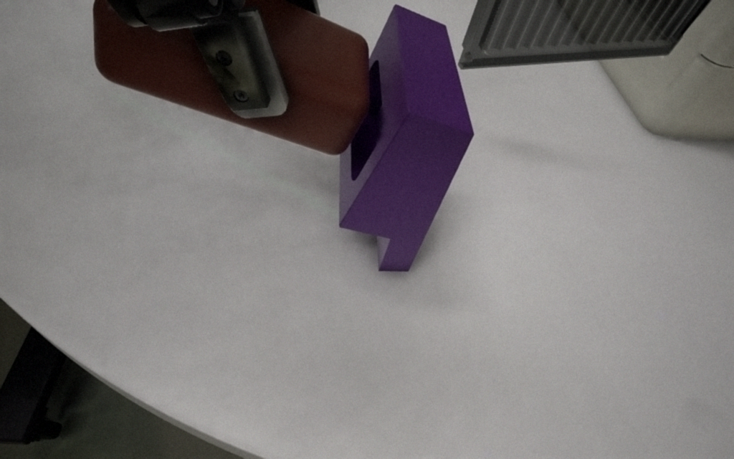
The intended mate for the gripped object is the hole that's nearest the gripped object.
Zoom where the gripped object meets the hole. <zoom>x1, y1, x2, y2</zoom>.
<zoom>90, 0, 410, 320</zoom>
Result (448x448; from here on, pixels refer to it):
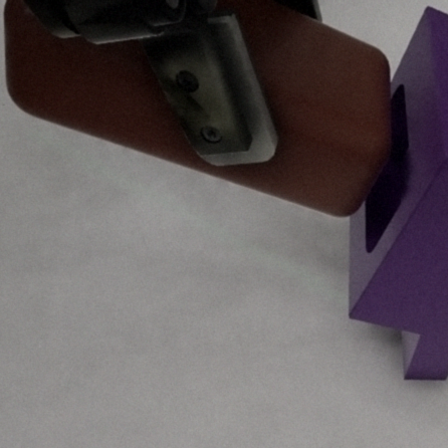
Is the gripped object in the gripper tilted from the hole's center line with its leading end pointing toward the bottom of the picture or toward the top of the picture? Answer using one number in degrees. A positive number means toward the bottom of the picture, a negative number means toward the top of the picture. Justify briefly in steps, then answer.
Leading end at [375, 139]
50 mm back along its center line: [221, 79]
If it were straight, that would be at [219, 86]
The difference has a component of 8.0 px toward the top of the picture
At about 3.54 px/mm, that's 8.0 / 3.54 = 2.3 mm
Its rear end leans asin(2.3 / 50) = 3° that way, so its leading end points toward the bottom of the picture
=> 3
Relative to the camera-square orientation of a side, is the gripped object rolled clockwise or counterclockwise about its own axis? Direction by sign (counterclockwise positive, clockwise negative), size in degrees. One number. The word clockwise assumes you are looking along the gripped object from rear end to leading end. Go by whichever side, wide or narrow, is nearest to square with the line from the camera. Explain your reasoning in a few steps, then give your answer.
Across its leading end, its midline runs from [358, 170] to [394, 104]
Square to the camera, that would run from [361, 181] to [391, 95]
So it's rolled about 34° clockwise
=> -34
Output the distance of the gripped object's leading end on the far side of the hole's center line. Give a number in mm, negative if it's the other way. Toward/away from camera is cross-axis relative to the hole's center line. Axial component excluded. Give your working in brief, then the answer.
Leading end at [375, 139], hole at [384, 167]
Gap along the axis ≈ 6.6 mm
Pushed straight in, it lands at [394, 145]
Its miss has a component of 2.9 px to the near side
Scale that way ≈ 0.82 px/mm
Offset = 2.9 / 0.82 = 3.5 mm
=> -3.5
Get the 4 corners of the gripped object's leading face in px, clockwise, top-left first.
[393, 61], [395, 153], [357, 220], [360, 127]
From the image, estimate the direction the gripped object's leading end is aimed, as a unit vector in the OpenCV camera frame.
[0.91, 0.25, 0.34]
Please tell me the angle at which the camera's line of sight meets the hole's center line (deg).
75
